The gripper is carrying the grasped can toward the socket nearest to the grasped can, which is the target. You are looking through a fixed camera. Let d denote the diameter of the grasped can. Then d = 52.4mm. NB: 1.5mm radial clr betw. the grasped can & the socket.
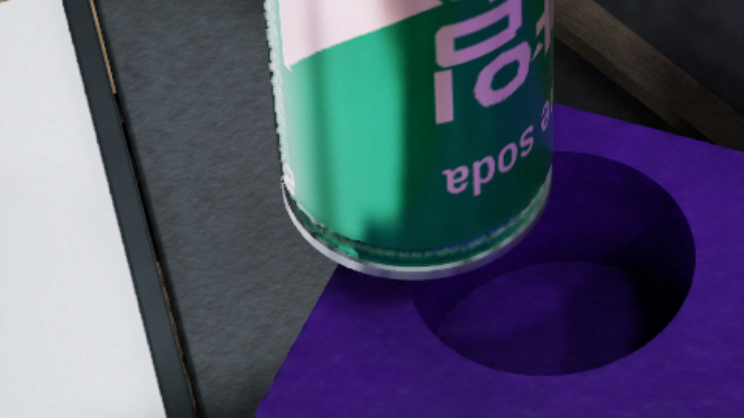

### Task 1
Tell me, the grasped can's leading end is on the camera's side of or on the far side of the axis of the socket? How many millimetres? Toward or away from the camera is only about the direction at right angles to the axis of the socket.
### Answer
15.2 mm to the far side
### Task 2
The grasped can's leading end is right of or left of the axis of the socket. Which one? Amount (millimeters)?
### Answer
23.4 mm left
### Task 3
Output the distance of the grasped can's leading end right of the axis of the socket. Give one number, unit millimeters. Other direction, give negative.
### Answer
-23.4
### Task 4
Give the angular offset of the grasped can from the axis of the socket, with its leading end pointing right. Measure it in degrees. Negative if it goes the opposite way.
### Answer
-4
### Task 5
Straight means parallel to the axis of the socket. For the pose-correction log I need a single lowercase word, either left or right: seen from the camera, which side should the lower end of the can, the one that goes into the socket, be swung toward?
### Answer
right
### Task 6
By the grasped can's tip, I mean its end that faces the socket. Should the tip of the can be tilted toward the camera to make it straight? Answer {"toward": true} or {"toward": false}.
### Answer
{"toward": false}
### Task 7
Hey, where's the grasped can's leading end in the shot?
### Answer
(417, 180)
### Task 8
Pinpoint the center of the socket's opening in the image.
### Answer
(550, 260)
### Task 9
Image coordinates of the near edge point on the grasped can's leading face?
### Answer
(428, 281)
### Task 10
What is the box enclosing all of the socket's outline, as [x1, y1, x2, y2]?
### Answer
[407, 151, 695, 375]
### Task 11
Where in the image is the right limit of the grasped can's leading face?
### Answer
(551, 169)
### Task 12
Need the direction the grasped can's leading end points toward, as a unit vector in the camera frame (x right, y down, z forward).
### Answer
[0.02, 0.66, 0.75]
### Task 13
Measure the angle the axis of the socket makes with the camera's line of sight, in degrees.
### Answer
39
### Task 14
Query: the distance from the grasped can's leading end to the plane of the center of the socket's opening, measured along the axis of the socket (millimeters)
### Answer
10.9
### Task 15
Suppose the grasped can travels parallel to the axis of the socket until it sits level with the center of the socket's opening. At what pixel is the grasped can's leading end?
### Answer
(422, 216)
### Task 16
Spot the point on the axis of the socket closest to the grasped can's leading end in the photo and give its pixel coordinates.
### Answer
(546, 224)
